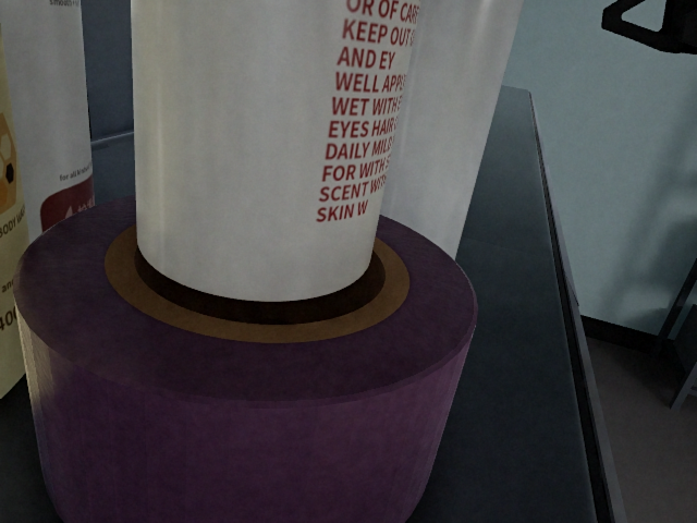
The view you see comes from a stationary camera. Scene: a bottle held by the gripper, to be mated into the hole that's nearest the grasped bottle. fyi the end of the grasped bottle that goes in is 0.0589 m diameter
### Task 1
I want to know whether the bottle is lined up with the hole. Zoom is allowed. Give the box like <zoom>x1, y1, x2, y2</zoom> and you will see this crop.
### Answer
<zoom>10, 0, 430, 420</zoom>
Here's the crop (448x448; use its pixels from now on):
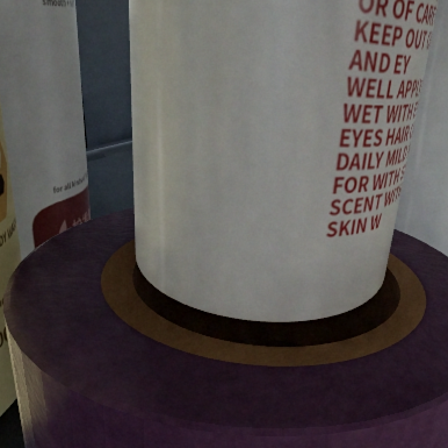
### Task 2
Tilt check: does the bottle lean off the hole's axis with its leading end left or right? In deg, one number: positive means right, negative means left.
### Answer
-1
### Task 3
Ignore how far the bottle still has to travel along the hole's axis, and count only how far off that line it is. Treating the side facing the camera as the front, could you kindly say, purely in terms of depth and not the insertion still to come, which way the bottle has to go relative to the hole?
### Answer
Toward the front
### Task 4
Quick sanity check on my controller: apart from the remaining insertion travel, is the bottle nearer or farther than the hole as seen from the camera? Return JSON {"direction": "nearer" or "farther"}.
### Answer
{"direction": "farther"}
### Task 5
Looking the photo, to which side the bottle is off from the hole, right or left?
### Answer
Left
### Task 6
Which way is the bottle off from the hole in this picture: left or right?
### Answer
left
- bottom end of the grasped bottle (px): (265, 262)
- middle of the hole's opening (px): (272, 273)
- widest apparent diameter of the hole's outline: 268 px
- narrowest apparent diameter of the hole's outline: 120 px
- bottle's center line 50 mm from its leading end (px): (284, 43)
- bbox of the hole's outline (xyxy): [132, 225, 400, 346]
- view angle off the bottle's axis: 65°
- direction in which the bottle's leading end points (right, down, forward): [-0.16, 0.89, 0.43]
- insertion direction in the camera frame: [-0.15, 0.89, 0.43]
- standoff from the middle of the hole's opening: 1.4 mm
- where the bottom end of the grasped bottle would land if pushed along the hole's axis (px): (264, 267)
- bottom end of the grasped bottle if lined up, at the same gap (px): (273, 268)
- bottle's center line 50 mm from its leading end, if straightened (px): (282, 43)
